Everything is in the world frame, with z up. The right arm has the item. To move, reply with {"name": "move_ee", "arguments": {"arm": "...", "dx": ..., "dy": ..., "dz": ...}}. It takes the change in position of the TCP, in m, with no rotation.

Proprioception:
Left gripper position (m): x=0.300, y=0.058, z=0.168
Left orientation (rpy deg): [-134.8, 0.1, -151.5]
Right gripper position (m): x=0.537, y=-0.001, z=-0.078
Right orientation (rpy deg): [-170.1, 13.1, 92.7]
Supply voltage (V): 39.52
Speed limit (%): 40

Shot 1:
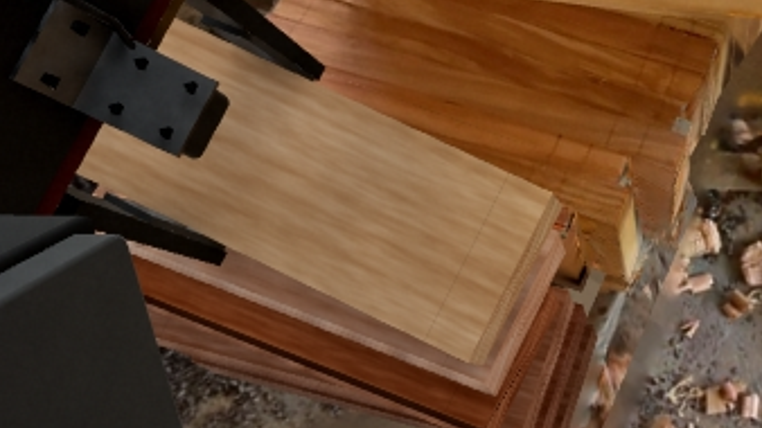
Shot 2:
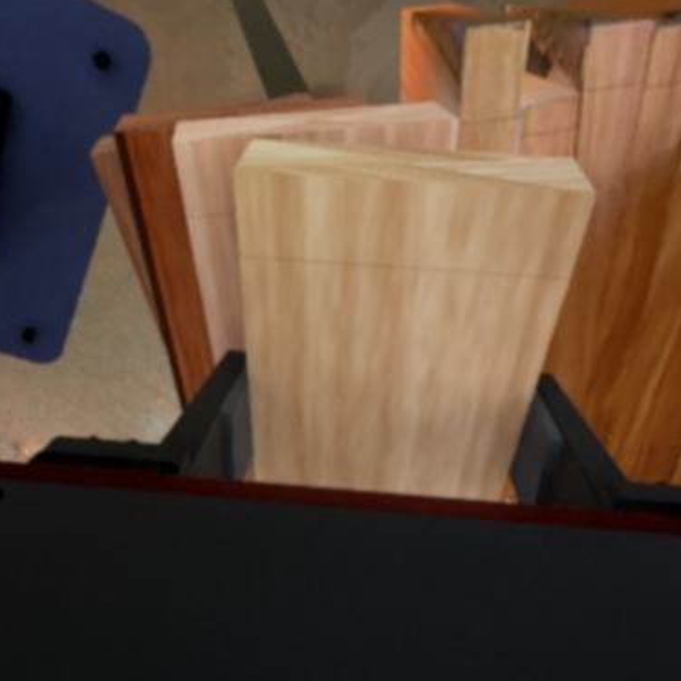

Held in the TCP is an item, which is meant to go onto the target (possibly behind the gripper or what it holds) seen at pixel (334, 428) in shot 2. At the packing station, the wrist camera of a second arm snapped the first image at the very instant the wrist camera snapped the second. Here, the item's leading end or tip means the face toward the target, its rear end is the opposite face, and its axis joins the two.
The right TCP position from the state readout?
x=0.537, y=-0.001, z=-0.078
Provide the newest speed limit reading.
40%
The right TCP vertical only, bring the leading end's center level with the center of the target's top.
{"name": "move_ee", "arguments": {"arm": "right", "dx": 0.000, "dy": 0.000, "dz": -0.015}}
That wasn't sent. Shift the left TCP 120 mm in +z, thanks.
{"name": "move_ee", "arguments": {"arm": "left", "dx": 0.000, "dy": 0.000, "dz": 0.120}}
